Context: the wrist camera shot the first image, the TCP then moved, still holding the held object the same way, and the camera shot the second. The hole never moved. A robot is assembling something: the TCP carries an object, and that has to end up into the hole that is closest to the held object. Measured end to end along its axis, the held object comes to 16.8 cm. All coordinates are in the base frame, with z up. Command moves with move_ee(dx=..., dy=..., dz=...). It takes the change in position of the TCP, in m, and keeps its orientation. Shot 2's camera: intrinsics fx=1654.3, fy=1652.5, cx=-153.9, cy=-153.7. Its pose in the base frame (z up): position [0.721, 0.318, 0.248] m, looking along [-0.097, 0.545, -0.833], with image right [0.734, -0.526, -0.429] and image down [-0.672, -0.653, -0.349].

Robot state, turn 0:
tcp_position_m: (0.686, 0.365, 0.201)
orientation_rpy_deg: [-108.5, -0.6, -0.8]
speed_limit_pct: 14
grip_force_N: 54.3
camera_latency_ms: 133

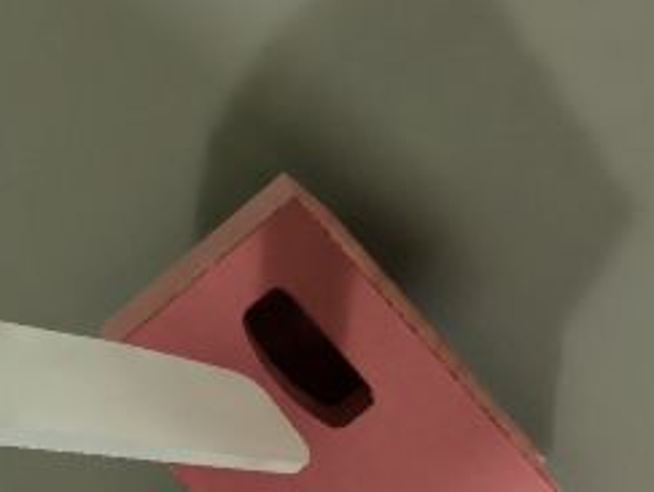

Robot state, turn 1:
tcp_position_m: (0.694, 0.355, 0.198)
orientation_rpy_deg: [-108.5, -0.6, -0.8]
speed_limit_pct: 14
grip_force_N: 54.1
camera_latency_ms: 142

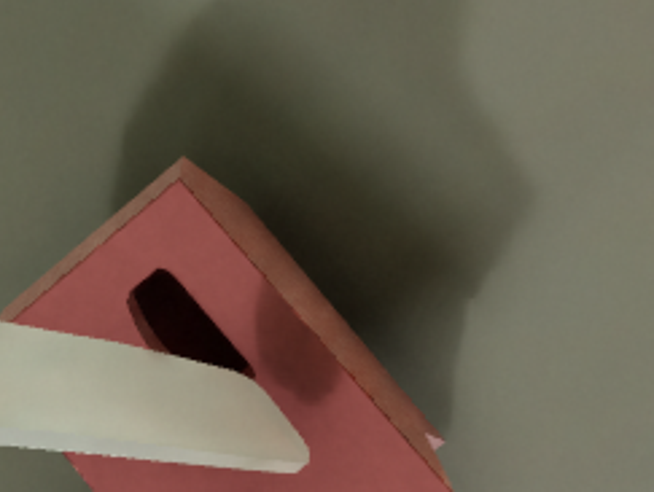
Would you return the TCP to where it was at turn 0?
move_ee(dx=-0.008, dy=0.010, dz=0.003)

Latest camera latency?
142 ms
